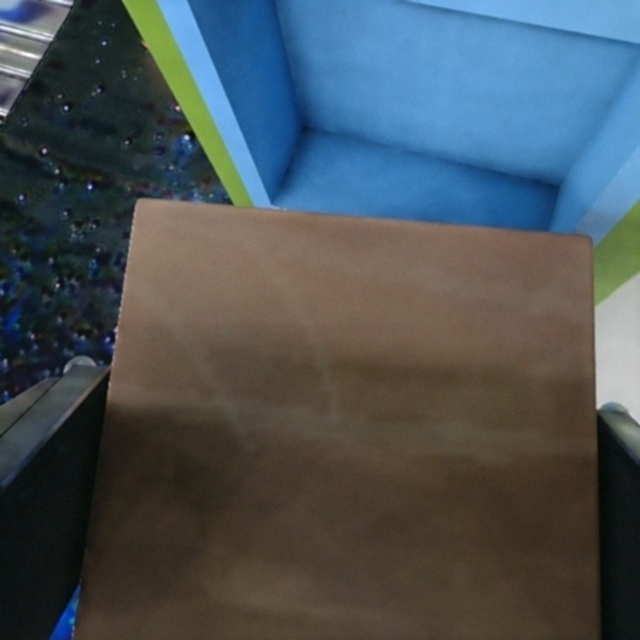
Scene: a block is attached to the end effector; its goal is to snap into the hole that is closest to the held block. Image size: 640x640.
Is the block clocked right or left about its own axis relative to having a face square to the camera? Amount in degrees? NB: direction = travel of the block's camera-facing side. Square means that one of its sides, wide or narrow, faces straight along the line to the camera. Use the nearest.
right, 4°
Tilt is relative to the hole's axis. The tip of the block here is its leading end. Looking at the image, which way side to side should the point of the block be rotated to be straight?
Right
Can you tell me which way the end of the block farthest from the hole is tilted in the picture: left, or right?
Right
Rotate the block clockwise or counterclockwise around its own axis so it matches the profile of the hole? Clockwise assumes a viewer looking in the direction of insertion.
counterclockwise
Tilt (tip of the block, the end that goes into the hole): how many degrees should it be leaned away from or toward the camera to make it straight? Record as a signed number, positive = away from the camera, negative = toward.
2°
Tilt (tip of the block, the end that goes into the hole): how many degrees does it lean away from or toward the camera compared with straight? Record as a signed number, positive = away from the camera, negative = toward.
-2°
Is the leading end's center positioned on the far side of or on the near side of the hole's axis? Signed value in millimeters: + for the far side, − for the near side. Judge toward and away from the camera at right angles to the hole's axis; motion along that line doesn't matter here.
12.5
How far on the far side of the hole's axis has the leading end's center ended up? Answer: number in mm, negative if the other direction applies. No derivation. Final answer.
12.5
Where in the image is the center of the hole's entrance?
(403, 160)
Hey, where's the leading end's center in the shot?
(347, 278)
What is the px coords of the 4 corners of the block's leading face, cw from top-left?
(135, 194), (595, 233), (459, 323), (212, 303)
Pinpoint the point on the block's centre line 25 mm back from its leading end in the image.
(337, 424)
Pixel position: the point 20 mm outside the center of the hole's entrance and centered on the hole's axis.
(364, 273)
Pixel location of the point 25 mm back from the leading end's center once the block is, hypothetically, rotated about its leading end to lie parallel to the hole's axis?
(299, 416)
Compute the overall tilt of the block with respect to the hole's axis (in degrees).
15°
